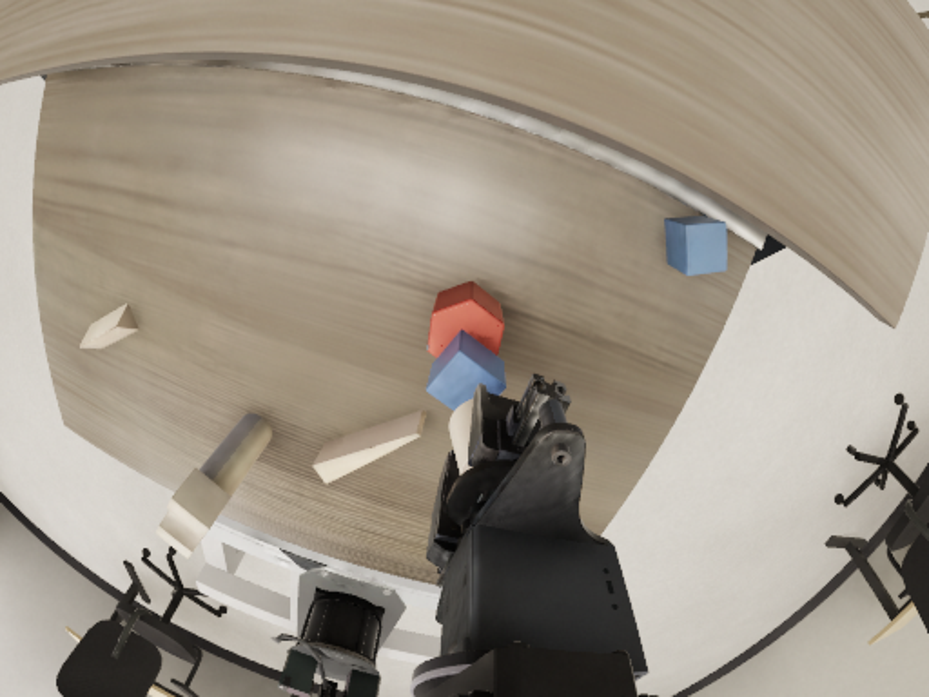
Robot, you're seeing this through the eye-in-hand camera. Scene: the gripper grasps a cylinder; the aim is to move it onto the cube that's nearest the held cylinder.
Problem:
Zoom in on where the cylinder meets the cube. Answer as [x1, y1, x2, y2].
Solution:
[390, 300, 600, 510]
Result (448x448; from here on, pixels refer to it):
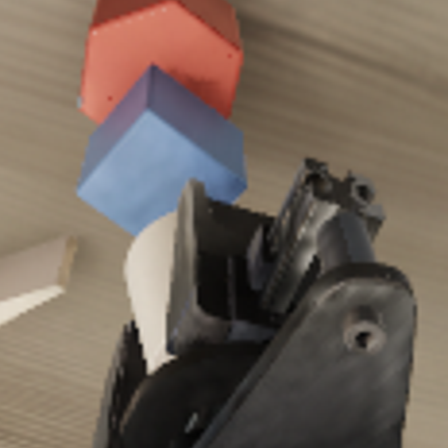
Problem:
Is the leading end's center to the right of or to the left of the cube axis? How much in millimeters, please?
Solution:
Right, 7.7 mm
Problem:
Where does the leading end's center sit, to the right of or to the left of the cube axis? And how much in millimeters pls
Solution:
Right, 7.7 mm
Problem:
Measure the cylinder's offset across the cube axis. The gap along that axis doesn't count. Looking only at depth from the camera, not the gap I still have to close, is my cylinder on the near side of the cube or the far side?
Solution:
It's on the far side.
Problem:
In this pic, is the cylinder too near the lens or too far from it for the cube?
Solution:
Too far
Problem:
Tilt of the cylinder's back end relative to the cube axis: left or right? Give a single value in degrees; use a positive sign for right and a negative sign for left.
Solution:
+13
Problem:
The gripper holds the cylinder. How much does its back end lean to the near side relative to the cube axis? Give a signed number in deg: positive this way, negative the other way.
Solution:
-5
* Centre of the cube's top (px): x=161, y=191
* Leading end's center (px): x=195, y=264
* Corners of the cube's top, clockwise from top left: x=147, y=108, x=254, y=188, x=174, y=266, x=70, y=194
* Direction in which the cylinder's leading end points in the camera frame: [-0.19, -0.48, 0.86]
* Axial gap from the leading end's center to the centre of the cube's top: 24.4 mm
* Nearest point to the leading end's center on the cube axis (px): x=158, y=251
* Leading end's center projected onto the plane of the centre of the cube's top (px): x=195, y=203
